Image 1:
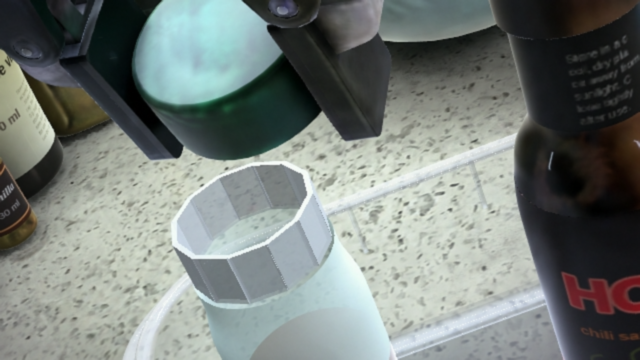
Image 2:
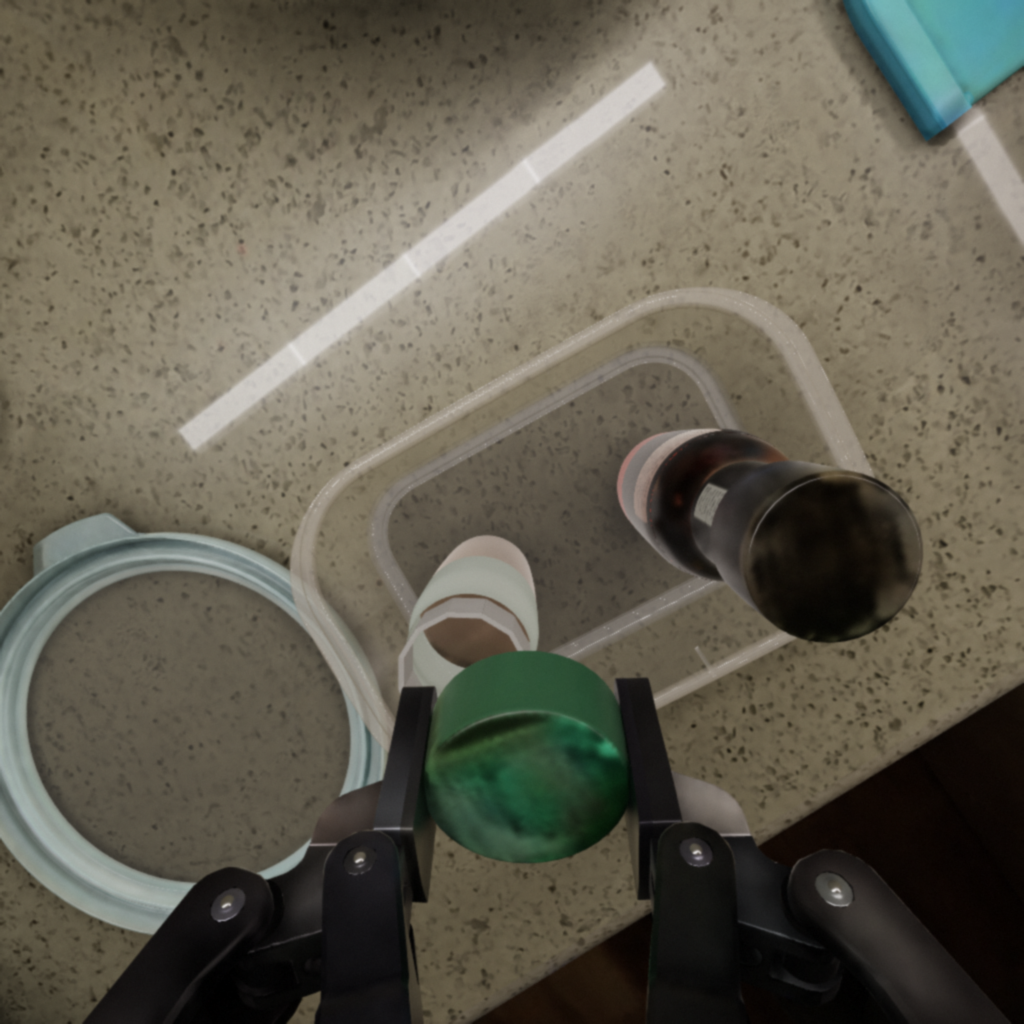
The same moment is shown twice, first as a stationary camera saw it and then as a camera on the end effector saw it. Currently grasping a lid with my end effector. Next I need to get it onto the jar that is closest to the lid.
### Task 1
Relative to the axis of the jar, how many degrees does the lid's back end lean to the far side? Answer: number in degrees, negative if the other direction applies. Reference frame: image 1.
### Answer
-15
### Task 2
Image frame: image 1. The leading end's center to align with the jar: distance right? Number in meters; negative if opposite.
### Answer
-0.0151
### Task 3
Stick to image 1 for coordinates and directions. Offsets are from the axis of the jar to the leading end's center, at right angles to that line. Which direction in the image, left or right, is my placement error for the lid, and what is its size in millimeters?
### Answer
Right, 15.1 mm
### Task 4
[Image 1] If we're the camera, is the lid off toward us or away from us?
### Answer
toward us
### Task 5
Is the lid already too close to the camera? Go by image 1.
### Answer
Yes
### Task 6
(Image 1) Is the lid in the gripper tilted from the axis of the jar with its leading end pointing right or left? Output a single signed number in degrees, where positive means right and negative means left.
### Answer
10
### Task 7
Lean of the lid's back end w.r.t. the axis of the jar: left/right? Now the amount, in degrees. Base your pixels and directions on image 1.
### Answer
Left, 10°
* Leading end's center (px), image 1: (256, 79)
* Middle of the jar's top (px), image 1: (240, 207)
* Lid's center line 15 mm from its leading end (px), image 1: (224, 33)
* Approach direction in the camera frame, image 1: [0.32, 0.77, 0.55]
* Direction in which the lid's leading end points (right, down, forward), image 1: [0.39, 0.54, 0.74]
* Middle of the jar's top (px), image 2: (463, 676)
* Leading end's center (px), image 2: (526, 727)
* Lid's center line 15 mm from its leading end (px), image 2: (526, 784)
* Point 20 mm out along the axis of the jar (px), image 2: (454, 708)
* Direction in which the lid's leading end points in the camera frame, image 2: [0.02, -0.44, 0.90]
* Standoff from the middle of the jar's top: 0.0331 m
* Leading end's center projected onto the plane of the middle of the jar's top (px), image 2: (527, 669)
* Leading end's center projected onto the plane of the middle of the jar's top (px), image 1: (308, 198)
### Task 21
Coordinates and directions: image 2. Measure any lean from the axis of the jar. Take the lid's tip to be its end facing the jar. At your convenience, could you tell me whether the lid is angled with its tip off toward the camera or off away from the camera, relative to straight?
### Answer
Toward
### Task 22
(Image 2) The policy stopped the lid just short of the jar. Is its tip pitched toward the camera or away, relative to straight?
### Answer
Its tip is pitched toward the camera.
